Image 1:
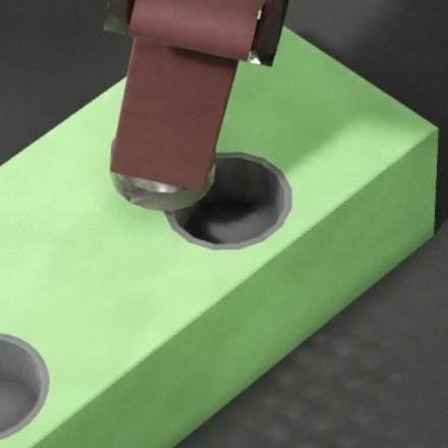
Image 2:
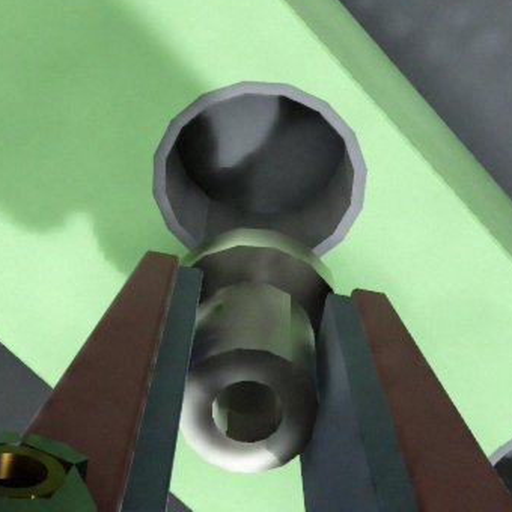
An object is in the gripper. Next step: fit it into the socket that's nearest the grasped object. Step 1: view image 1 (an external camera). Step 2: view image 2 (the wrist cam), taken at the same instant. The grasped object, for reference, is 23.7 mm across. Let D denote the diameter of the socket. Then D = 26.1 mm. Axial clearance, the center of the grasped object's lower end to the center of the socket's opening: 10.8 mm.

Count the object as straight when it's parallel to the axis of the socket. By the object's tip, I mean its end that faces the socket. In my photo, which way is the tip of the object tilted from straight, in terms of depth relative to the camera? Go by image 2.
Away from the camera
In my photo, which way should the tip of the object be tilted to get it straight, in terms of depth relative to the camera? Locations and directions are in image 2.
Toward the camera
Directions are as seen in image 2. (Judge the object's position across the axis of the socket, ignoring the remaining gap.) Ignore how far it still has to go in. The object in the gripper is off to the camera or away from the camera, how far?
Away from the camera, 14.3 mm.
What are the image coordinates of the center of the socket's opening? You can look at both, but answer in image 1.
(227, 200)
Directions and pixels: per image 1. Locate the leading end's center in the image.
(162, 171)
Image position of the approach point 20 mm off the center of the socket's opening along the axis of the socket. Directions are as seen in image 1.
(222, 141)
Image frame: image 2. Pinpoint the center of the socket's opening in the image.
(258, 182)
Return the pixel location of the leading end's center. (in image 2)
(252, 310)
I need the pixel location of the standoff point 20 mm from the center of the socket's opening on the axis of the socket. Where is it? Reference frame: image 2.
(256, 250)
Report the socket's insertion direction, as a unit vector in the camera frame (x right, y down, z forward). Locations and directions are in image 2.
[0.04, -0.43, 0.90]
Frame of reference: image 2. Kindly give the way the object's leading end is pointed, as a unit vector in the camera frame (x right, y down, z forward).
[0.05, -0.31, 0.95]
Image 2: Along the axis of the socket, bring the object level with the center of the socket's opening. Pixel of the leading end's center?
(254, 270)
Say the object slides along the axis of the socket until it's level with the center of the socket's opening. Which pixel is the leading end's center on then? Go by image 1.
(166, 202)
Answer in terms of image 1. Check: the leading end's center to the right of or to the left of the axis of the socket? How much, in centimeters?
Left, 1.42 cm
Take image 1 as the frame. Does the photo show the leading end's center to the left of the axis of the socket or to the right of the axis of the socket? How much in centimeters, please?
Left, 1.42 cm
